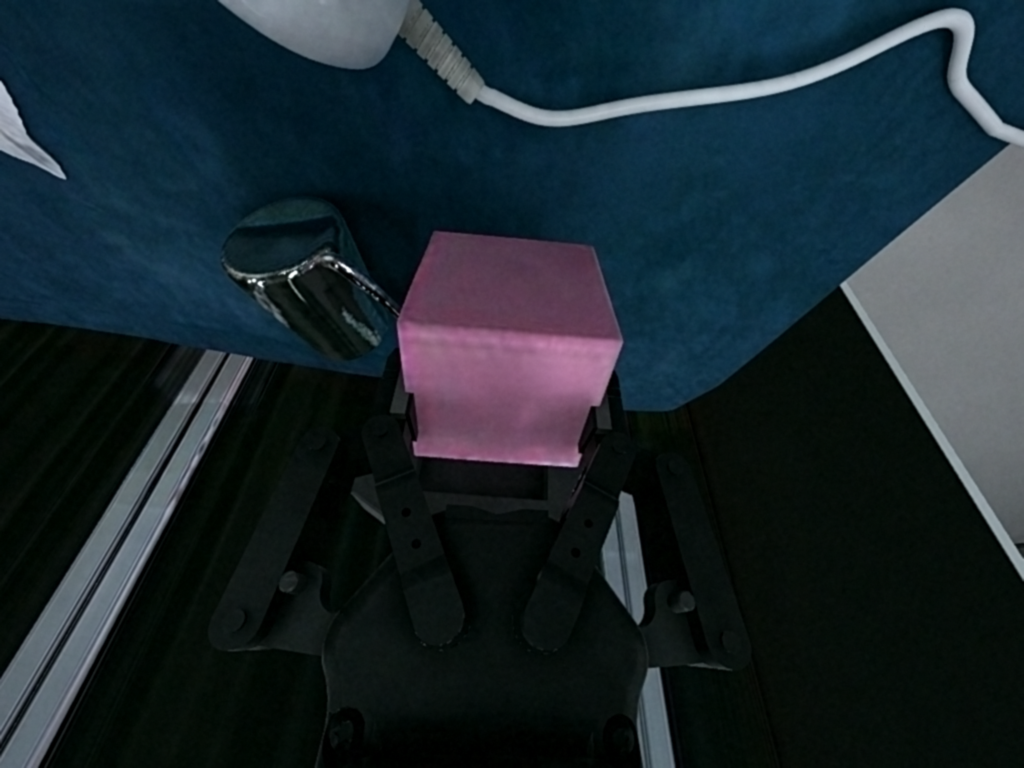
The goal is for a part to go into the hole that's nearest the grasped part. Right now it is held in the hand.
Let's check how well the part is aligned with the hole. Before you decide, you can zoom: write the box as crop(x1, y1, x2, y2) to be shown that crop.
crop(340, 220, 680, 560)
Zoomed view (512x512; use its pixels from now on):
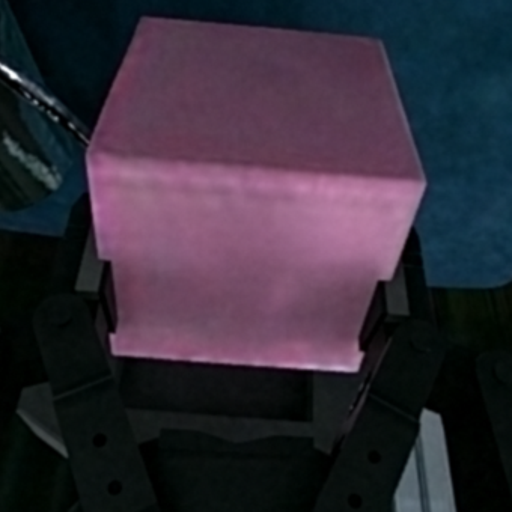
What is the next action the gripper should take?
Tilt the part's rear end 13° to the near side, pivoting on its leading end. Move the part 5.5 mm left and 0.5 mm to the near side. Then slide it straight in.
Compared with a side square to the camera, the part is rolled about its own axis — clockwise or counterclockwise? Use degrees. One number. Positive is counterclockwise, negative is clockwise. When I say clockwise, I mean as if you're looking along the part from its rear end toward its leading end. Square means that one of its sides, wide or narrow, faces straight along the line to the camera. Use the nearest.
+3
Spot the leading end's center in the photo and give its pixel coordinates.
[240, 276]
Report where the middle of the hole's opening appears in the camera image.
[220, 324]
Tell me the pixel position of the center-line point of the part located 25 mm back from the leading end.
[247, 219]
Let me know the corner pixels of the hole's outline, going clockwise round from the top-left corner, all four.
[140, 239], [312, 255], [313, 422], [107, 407]
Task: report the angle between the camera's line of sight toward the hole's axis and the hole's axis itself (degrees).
26
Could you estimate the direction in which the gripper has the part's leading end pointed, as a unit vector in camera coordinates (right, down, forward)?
[-0.10, 0.72, 0.69]
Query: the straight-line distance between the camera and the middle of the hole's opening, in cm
21.9 cm
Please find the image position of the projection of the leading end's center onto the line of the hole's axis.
[223, 276]
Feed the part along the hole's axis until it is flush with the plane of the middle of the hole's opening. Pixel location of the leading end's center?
[234, 324]
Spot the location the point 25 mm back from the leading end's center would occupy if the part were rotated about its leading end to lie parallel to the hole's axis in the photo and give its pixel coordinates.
[246, 233]
